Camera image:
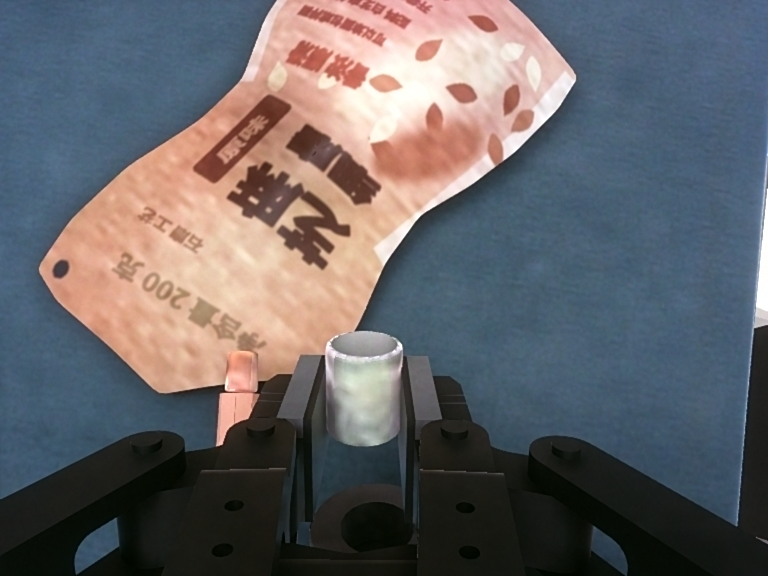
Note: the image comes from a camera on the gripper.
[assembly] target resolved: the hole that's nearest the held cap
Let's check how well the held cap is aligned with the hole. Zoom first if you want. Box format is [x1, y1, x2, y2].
[130, 216, 490, 576]
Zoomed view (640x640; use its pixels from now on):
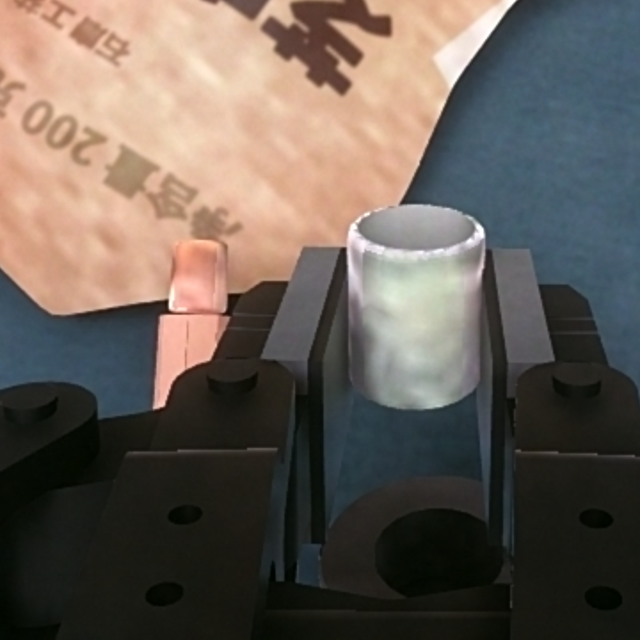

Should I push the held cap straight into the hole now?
Not yet. Swing the held cap's back end 6° nearer to the camera, pivoting on its leading end. Move the held cap 3.4 mm to the right and 2.2 mm nearer to the camera. Then slide it straight in.
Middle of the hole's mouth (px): (438, 553)
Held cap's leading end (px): (414, 378)
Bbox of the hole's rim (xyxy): [373, 508, 504, 602]
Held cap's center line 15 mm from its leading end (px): (416, 274)
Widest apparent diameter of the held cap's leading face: 132 px
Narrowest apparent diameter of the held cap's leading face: 66 px
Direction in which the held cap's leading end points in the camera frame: [-0.02, 0.95, 0.30]
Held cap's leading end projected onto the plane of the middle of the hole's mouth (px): (414, 542)
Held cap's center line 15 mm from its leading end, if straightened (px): (415, 279)
